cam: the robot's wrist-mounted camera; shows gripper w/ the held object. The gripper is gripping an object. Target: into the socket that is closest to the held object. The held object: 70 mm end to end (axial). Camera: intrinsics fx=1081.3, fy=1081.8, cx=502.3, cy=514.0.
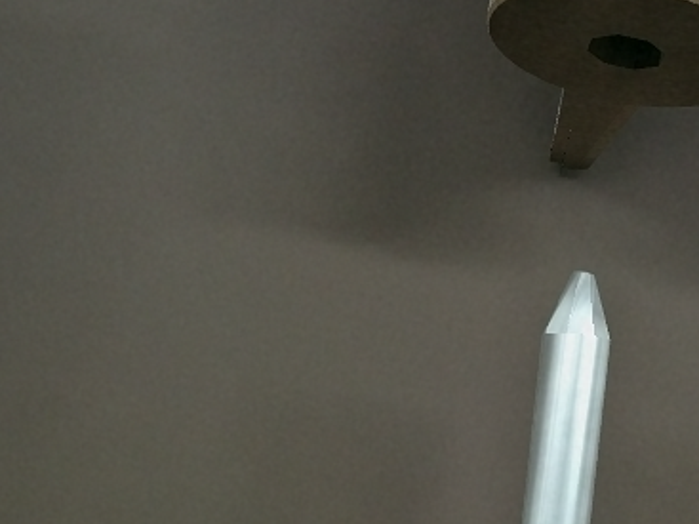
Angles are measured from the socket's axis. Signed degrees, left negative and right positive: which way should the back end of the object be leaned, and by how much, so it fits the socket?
-4.4°

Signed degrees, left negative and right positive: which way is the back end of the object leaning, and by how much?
+4.4°
